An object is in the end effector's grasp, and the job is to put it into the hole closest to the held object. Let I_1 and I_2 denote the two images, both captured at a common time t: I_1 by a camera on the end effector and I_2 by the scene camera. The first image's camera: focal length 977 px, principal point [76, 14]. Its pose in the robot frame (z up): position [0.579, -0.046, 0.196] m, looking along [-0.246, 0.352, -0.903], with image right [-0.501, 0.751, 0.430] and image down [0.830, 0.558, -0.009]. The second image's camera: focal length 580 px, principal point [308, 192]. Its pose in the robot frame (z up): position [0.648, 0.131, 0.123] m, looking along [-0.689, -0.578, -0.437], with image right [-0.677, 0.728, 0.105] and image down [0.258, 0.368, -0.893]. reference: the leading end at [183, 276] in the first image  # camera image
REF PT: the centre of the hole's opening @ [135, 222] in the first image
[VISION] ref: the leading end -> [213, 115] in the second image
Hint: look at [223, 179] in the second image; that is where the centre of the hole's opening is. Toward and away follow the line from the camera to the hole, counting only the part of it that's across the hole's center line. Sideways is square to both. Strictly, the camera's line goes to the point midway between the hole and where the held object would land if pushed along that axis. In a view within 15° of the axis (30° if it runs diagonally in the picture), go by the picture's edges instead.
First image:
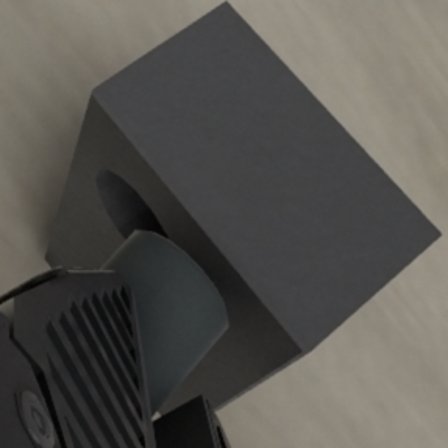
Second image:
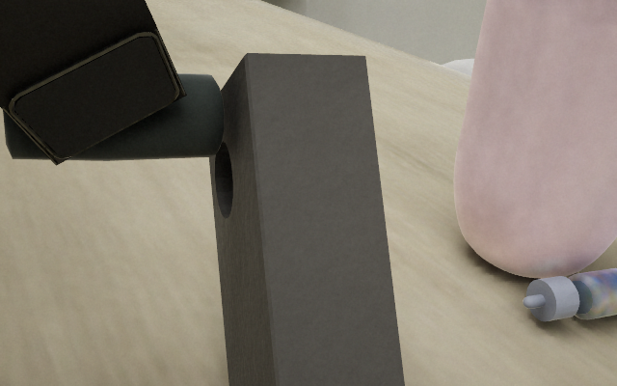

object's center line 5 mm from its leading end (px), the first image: [158, 300]
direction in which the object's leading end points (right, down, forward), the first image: [0.72, -0.58, 0.39]
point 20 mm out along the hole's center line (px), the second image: [138, 184]
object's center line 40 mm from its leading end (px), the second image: [13, 118]
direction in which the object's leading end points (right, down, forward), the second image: [0.89, -0.08, 0.46]
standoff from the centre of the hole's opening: 4 mm
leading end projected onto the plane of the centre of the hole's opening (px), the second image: [229, 115]
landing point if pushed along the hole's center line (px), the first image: [202, 260]

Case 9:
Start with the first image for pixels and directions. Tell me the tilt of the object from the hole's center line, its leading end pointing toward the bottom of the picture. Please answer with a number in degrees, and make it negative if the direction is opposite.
-6

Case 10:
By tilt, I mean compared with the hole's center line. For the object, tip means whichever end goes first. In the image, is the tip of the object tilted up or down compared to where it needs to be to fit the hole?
up

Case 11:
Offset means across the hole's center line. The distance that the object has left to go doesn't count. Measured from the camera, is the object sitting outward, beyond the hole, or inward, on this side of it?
Inward

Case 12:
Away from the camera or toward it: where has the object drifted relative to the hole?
Toward it

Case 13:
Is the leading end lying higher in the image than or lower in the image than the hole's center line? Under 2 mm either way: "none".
lower

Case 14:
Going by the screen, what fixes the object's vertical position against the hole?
Bring it higher
